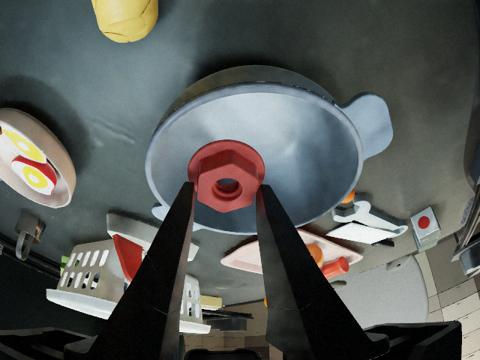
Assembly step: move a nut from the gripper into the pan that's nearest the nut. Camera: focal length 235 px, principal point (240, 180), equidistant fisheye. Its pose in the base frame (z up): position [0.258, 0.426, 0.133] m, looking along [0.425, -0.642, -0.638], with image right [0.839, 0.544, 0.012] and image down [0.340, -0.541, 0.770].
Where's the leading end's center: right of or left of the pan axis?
left
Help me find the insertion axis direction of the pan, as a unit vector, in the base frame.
[0.00, 0.00, -1.00]
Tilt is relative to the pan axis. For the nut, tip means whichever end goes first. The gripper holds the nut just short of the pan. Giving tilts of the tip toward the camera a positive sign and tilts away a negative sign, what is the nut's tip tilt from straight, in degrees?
-11°
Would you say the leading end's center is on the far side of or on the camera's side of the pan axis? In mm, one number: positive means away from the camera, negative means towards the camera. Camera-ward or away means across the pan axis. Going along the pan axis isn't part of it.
-22
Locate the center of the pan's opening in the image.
(255, 186)
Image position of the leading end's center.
(226, 172)
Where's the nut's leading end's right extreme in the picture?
(264, 169)
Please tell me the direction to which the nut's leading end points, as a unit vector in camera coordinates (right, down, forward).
[-0.07, -0.63, 0.77]
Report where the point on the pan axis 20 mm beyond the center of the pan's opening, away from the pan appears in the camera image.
(257, 218)
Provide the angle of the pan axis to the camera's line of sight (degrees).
52 degrees
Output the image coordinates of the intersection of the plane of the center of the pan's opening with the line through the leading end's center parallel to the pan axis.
(226, 158)
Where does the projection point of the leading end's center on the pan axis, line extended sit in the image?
(256, 199)
